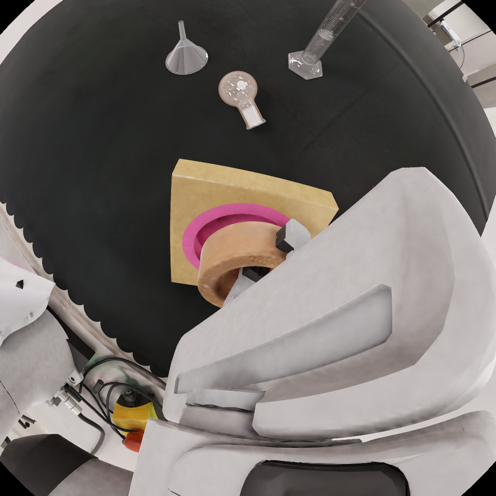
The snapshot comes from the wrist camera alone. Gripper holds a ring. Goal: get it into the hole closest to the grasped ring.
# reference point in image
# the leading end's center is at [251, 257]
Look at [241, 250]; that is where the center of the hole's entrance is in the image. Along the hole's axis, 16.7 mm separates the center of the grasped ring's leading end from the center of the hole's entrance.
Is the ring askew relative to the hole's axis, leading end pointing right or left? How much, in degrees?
0 degrees
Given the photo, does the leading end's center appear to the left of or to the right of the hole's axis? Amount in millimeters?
7.8 mm right
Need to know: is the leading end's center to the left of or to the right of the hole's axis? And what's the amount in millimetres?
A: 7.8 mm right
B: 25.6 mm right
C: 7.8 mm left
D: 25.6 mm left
A
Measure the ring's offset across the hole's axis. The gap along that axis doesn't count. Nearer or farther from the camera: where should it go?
farther
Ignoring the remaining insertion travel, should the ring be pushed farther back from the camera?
Yes.
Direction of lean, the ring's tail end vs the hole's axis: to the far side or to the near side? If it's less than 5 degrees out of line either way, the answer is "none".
none
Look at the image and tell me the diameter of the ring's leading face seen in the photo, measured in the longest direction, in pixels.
99
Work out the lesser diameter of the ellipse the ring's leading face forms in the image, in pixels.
64
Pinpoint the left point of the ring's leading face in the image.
[201, 258]
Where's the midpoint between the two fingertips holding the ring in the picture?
[273, 246]
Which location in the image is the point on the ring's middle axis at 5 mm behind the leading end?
[251, 262]
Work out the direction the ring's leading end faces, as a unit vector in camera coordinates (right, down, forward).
[-0.02, -0.75, 0.66]
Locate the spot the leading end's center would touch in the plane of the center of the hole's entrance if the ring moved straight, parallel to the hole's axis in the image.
[250, 242]
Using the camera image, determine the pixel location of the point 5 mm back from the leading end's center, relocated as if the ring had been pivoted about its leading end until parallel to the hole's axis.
[251, 262]
